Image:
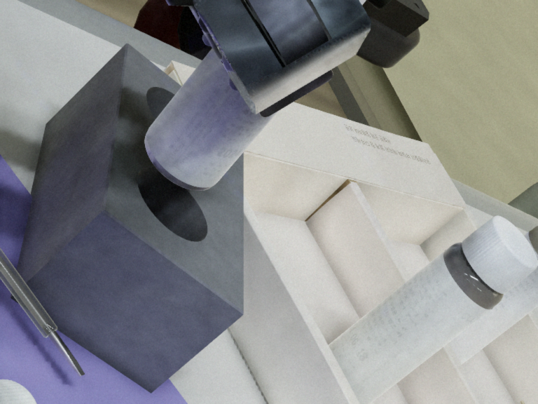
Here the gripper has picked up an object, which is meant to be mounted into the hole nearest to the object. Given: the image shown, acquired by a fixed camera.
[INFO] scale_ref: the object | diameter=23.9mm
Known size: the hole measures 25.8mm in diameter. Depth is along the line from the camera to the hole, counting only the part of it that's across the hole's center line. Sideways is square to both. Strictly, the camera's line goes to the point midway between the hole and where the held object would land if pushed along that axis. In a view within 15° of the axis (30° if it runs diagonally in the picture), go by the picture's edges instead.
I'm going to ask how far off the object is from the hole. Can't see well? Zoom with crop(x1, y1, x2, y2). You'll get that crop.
crop(10, 20, 290, 300)
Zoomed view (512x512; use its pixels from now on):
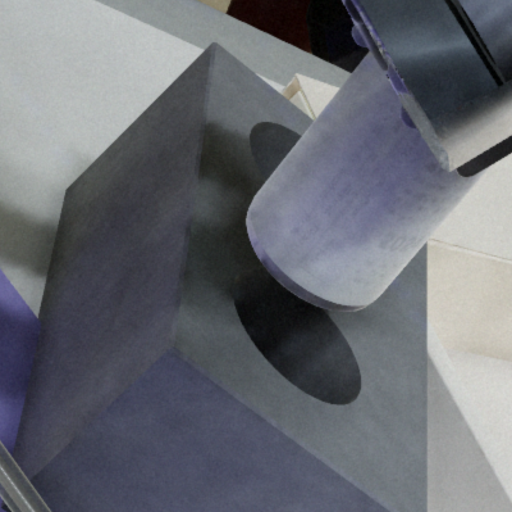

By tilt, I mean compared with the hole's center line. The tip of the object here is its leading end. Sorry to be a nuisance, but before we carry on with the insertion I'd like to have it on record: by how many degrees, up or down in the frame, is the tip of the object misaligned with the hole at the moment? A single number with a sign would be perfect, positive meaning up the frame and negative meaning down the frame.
-6°

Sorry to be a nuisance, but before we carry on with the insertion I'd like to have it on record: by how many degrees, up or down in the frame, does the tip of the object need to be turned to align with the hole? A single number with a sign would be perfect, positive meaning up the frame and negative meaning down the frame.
+6°

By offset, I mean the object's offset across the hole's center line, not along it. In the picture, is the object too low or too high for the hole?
It's too high in the picture.

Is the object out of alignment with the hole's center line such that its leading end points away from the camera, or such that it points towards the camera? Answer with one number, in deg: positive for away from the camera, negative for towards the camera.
+9

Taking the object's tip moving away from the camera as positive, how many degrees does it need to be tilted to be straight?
-9°

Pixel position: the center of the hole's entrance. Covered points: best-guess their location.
(297, 336)

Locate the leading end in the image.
(308, 256)

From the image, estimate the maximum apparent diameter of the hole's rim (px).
171 px

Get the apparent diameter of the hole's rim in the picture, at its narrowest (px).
75 px

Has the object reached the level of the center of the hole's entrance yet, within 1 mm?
no

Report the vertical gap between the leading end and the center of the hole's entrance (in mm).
9.1 mm

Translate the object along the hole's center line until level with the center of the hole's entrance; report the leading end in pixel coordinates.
(268, 294)

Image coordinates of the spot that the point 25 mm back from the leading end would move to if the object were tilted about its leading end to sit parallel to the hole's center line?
(421, 150)

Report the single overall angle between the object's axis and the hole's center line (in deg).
11°
